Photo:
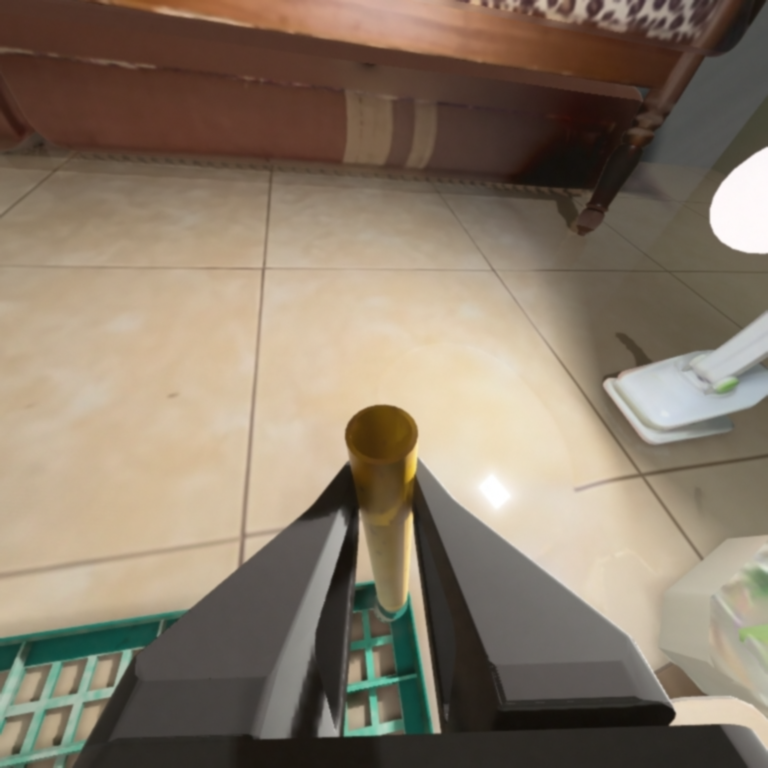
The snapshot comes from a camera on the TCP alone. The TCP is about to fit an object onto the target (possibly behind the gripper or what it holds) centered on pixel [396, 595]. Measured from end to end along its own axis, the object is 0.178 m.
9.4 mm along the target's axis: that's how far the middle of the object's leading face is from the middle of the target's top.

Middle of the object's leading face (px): (392, 593)
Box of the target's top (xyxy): [385, 582, 408, 609]
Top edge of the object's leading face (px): (392, 576)
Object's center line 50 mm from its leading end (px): (390, 571)
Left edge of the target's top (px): (385, 595)
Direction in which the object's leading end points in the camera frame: [0.03, 0.70, 0.71]
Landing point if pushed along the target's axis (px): (390, 595)
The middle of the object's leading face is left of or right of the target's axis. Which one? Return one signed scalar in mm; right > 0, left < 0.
-4
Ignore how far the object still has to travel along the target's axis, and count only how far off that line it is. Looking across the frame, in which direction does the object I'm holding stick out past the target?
To the left.
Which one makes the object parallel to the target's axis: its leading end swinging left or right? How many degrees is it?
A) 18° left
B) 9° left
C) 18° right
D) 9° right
B
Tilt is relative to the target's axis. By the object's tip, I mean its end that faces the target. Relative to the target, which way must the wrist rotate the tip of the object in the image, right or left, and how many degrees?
Left, 9 degrees
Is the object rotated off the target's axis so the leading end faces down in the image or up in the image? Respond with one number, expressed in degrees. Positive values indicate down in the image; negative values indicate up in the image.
+4
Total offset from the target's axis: 4 mm
